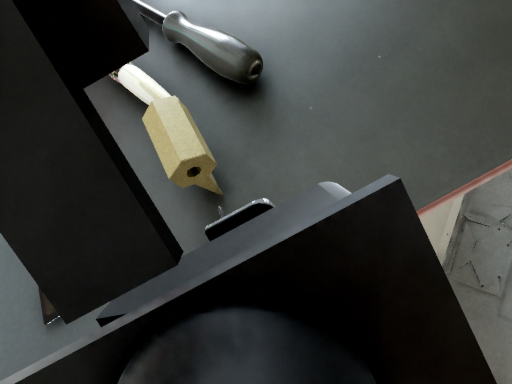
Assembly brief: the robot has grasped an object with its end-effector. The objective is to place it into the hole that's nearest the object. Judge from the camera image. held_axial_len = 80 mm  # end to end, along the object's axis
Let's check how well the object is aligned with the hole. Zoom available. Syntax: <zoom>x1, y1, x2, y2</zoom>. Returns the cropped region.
<zoom>150, 130, 250, 230</zoom>
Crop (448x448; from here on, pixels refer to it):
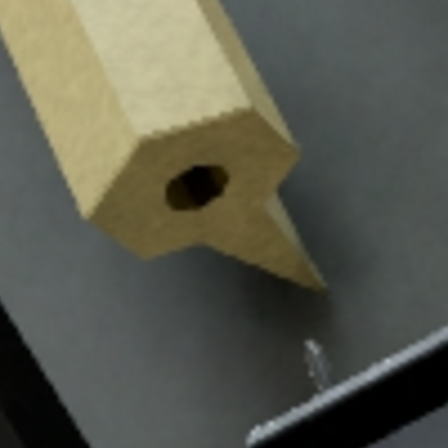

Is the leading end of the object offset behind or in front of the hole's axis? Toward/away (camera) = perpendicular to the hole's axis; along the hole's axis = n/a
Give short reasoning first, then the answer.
Leading end at (308, 340), hole at (196, 187)
Gap along the axis ≈ 20.1 mm
Pushed straight in, it lands at (241, 207)
Its miss has a component of 37.2 px away from the viewer
Scale that way ≈ 4.73 px/mm
Offset = 37.2 / 4.73 = 7.9 mm
Answer: behind
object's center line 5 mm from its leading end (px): (323, 374)
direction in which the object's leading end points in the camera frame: [-0.40, -0.74, 0.54]
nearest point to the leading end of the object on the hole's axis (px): (263, 325)
